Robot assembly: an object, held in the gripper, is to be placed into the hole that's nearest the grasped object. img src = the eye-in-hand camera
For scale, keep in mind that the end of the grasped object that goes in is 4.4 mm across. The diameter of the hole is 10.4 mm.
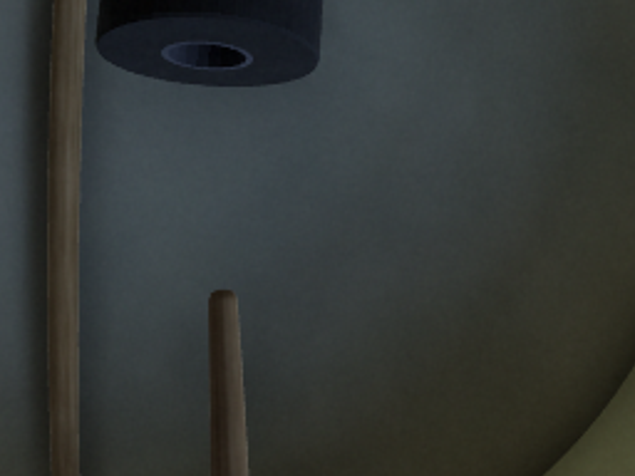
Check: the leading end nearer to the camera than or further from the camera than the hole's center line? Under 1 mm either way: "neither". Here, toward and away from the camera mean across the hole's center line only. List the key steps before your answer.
Leading end at (222, 289), hole at (206, 56)
Gap along the axis ≈ 31.3 mm
Pushed straight in, it lands at (240, 53)
Its miss has a component of 6.0 px nearer to the camera
Scale that way ≈ 2.34 px/mm
Offset = 6.0 / 2.34 = 2.6 mm
Final answer: nearer
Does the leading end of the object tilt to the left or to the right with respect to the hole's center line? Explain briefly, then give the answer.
Leading end at (222, 289)
20 mm back along its center line: (228, 445)
If it were straight, that would be at (209, 444)
The difference has a component of 18.4 px to the right
At about 7.76 px/mm, that's 18.4 / 7.76 = 2.4 mm
Its tail end leans asin(2.4 / 20) = 7° that way, so its leading end points to the left
Final answer: left
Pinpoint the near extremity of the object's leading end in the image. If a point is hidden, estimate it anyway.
(222, 288)
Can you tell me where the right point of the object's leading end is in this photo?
(236, 288)
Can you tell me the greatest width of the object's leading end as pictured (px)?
29 px
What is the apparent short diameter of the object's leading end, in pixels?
2 px
